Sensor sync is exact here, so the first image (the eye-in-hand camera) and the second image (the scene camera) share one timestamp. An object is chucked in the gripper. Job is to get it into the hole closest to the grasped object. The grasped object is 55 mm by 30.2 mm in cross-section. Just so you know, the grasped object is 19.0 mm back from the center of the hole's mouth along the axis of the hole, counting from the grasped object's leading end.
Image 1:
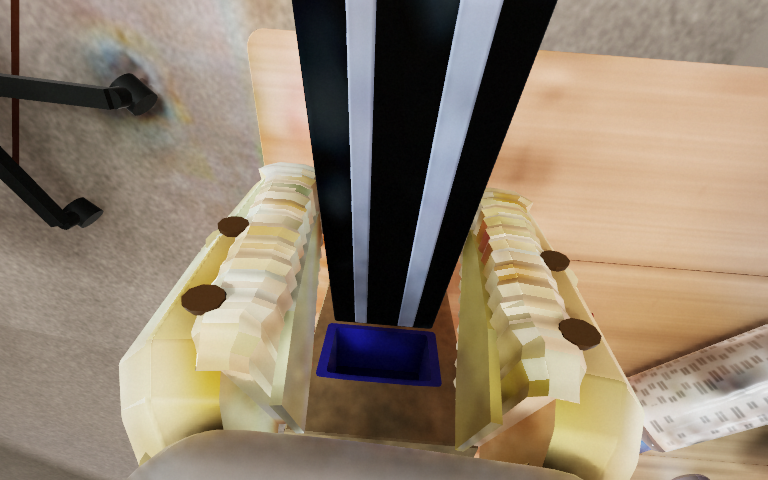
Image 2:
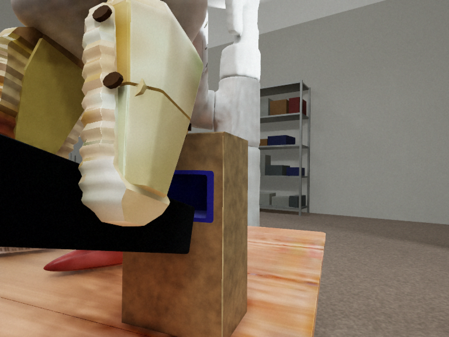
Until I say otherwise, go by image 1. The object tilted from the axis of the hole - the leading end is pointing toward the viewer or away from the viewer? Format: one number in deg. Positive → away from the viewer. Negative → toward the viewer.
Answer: 15
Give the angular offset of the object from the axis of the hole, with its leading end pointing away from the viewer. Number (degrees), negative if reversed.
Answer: 15
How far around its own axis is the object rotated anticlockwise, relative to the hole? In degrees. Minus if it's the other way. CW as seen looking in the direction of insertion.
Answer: 0
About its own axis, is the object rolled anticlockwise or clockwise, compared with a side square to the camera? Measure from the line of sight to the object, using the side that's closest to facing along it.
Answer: Anticlockwise
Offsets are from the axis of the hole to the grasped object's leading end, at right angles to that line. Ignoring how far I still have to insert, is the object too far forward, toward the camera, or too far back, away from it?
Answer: It's too far back.
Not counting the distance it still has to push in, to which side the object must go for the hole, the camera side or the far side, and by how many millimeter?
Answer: To the camera side, 20.2 mm.
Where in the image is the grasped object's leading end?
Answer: (384, 302)
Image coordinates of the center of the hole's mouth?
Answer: (380, 352)
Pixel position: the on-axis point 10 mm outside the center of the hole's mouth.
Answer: (381, 340)
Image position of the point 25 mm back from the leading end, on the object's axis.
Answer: (387, 278)
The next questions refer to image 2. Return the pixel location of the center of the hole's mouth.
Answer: (172, 194)
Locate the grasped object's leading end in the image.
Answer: (156, 226)
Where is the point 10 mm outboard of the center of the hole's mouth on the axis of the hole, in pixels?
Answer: (164, 195)
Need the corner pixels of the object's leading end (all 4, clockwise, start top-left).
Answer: (128, 203), (196, 207), (189, 254), (119, 245)
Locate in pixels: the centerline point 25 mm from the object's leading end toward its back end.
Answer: (133, 222)
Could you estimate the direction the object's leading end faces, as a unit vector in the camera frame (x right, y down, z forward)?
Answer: [0.35, 0.29, 0.89]
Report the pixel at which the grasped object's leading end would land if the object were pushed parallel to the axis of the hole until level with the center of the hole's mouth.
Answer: (172, 222)
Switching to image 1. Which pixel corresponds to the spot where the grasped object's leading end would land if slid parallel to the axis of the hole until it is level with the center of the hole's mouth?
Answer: (382, 325)
